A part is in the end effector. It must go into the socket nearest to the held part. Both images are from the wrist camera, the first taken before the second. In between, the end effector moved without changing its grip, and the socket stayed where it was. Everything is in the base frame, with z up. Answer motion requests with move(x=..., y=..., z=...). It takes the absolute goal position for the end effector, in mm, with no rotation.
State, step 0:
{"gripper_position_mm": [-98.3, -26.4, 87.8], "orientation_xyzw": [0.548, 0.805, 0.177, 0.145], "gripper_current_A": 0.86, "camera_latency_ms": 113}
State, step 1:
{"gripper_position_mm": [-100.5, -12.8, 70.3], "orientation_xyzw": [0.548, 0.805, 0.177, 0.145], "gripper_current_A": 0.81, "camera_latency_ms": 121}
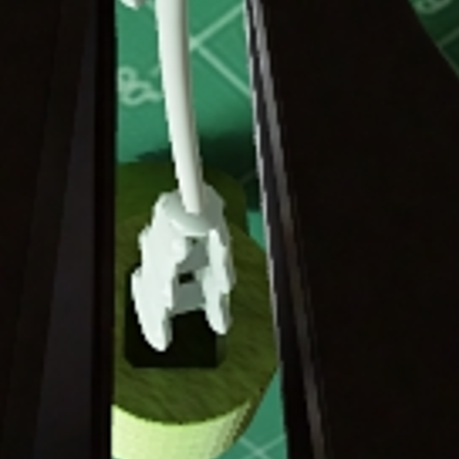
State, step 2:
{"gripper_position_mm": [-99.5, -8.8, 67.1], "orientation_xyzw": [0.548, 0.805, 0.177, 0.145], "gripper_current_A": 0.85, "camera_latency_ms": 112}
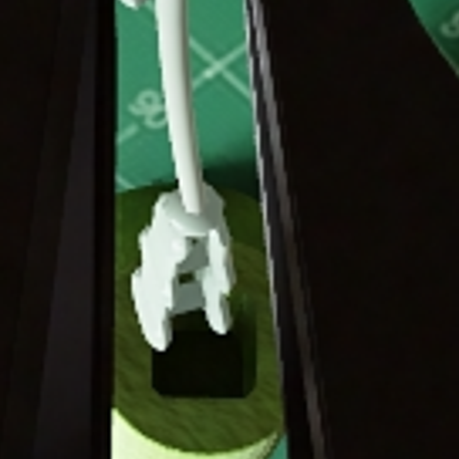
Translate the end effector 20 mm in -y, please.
move(x=-99.5, y=-28.8, z=67.1)
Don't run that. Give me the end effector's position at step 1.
[-100.5, -12.8, 70.3]
